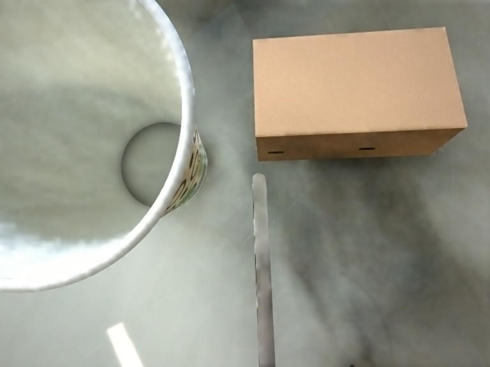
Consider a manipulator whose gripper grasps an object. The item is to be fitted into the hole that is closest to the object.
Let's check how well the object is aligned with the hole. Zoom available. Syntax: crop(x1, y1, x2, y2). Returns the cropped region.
crop(210, 140, 310, 240)
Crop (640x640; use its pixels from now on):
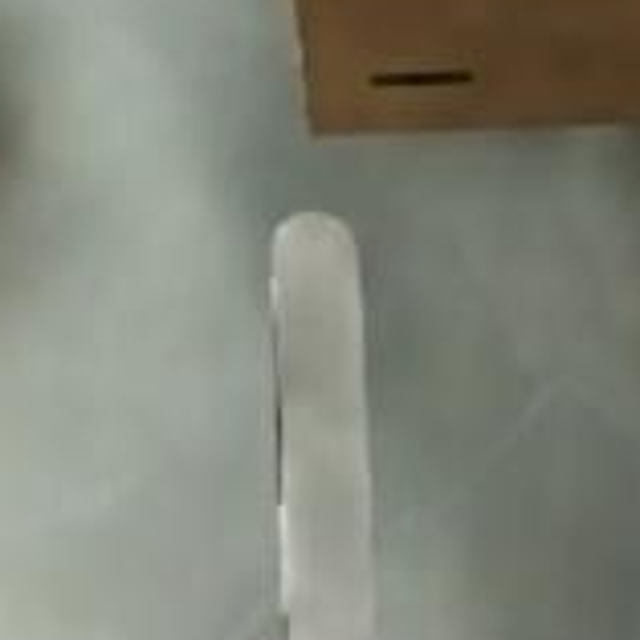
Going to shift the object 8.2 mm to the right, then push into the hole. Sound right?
Not yet. Turn the object 17 deg anticlockwise, as seen from its back end. Then make that move, and guide it straight in.
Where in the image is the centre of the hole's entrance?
(421, 79)
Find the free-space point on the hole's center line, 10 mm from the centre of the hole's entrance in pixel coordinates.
(427, 209)
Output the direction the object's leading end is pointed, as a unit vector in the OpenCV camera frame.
[-0.03, -0.96, 0.29]
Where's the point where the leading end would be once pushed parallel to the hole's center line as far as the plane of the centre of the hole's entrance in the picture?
(309, 84)
